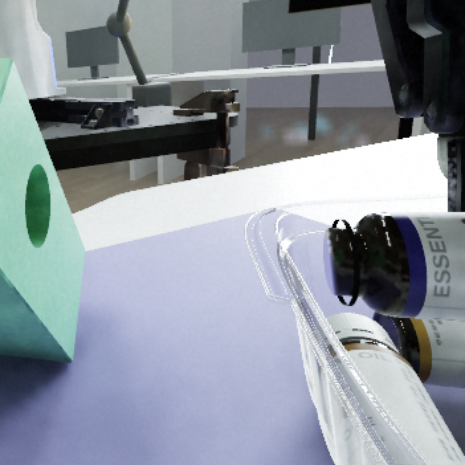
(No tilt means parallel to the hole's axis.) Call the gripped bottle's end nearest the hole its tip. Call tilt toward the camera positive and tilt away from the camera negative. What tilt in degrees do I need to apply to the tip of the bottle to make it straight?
+4°
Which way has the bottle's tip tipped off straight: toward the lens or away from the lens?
Away from the lens, by 4°.
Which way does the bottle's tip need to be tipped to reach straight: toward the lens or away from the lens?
Toward the lens, by 4°.
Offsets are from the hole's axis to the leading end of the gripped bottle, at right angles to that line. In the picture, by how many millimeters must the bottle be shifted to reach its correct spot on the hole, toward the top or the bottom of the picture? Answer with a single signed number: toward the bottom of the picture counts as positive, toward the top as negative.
-13.1 mm
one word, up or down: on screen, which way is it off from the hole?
down
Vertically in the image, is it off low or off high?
Low
